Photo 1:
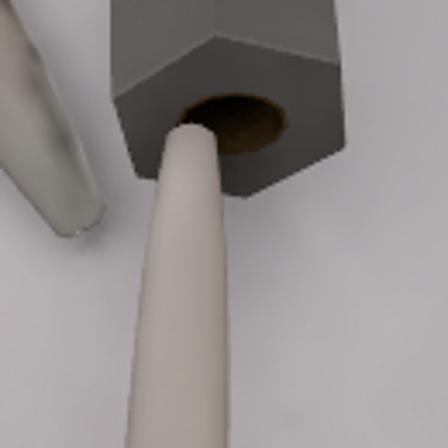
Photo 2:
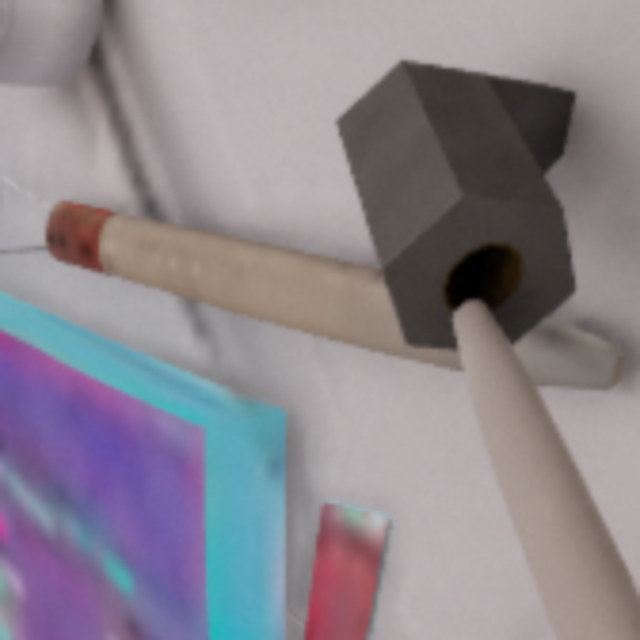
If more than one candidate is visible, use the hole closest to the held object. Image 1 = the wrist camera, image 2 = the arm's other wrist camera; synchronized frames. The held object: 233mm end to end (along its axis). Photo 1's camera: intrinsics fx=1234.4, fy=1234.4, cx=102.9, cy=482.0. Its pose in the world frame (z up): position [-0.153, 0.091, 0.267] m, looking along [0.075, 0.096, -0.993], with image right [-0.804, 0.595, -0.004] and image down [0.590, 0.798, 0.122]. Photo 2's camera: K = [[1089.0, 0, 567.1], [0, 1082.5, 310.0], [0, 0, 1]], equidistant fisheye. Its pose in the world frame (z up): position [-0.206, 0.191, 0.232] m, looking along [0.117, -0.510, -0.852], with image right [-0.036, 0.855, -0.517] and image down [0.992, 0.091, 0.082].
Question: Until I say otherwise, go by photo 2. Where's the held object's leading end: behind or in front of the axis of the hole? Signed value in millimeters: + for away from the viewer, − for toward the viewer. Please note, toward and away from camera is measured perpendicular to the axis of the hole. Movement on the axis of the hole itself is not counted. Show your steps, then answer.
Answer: Photo 2: leading end at [467, 310], hole at [483, 280]
Photo 1: leading end at [191, 131], hole at [232, 124]
Let g be the gap along the axis, d the offset away from photo 2's camera, and s the offset to the right in photo 2
s ≈ -4.8 mm
In photo 2 it looks 3.9 mm out along the axis: 0.64 g + 0.76 d + 0.01 s = 3.9
In photo 1 it looks -6.2 mm across the axis (right is positive): -0.75 d + 0.66 s = -6.2
Solving: g = 1.4 mm, d = 4.0 mm
=> 4.0
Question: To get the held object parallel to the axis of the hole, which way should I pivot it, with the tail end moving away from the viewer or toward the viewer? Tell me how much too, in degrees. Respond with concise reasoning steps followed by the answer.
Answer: If it were straight, the held object would be seen about 41° from end-on
It's seen about 47° from end-on
Its tail end leans 47 - 41 = 6° away from the viewer, so its leading end points toward the viewer
=> toward, 6°
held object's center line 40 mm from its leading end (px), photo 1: [181, 369]
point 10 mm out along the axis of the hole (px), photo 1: [234, 177]
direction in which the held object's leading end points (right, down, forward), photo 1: [0.06, -0.95, 0.32]
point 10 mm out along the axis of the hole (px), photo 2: [498, 314]
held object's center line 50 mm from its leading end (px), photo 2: [560, 527]
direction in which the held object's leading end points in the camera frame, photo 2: [-0.34, -0.68, 0.65]
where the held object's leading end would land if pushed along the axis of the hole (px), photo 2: [465, 306]
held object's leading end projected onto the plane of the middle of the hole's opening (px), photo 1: [191, 124]
